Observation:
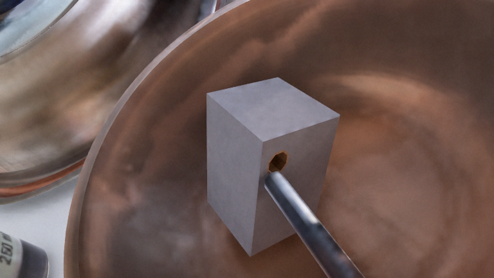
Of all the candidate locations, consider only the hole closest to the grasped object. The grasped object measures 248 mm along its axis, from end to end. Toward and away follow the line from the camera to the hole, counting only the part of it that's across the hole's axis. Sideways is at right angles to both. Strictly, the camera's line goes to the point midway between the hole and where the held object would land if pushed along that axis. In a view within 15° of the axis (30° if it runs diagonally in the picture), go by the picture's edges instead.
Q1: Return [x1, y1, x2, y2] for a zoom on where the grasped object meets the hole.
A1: [210, 130, 330, 250]
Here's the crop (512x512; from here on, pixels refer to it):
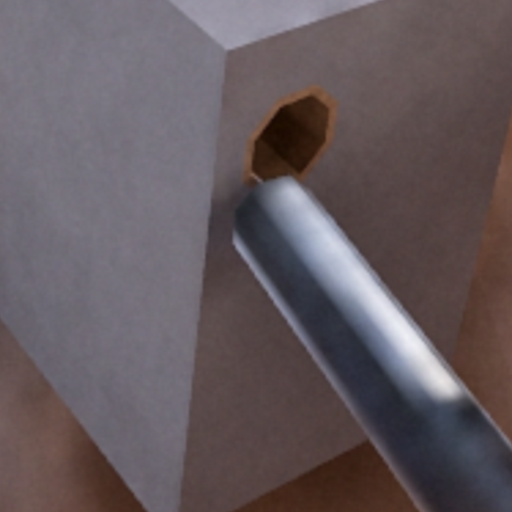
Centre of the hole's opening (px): (290, 141)
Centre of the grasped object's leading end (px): (269, 213)
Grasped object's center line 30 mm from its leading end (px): (442, 446)
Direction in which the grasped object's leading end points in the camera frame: [-0.34, -0.44, 0.83]
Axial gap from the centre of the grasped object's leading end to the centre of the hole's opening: 0.002 m
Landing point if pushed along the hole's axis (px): (259, 203)
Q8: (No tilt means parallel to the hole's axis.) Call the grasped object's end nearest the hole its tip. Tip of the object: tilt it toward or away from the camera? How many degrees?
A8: Toward, 13.8°
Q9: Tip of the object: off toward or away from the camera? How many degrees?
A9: Away, 13.8°
